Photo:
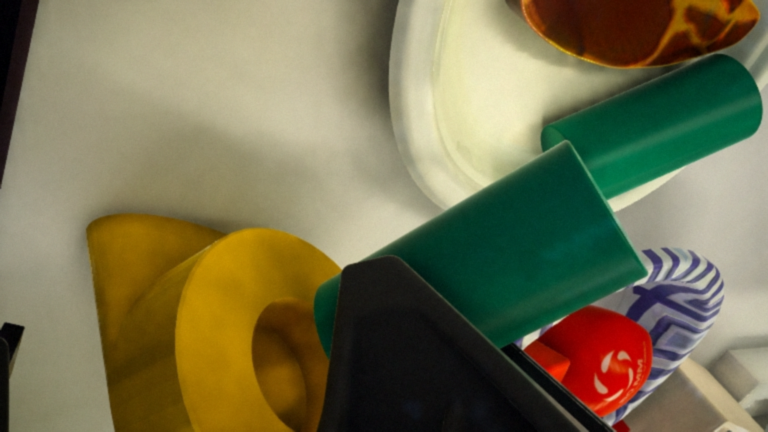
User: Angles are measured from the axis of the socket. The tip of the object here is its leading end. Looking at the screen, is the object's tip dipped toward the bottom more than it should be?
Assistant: Yes
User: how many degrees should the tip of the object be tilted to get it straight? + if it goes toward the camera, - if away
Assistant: -9.6°
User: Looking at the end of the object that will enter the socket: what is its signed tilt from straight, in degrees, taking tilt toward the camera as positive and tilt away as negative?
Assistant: 9.6°
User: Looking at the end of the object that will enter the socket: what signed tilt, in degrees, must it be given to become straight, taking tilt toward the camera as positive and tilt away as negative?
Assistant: -9.6°
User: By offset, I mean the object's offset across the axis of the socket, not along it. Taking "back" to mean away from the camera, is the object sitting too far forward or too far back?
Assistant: too far back
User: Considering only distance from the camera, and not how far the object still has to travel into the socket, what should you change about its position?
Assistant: Move it closer to the camera
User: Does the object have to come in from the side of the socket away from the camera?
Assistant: Yes
